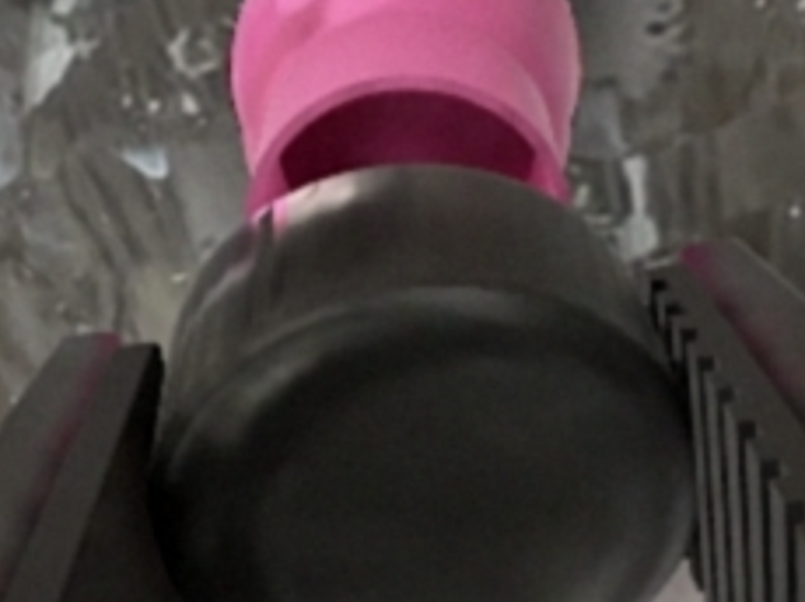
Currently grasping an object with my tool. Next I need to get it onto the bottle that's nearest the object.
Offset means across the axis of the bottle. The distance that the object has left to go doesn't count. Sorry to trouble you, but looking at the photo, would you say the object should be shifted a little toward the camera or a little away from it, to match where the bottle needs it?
toward
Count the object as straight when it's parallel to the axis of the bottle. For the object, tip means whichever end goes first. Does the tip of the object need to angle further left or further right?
Further right
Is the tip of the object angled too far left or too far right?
Too far left
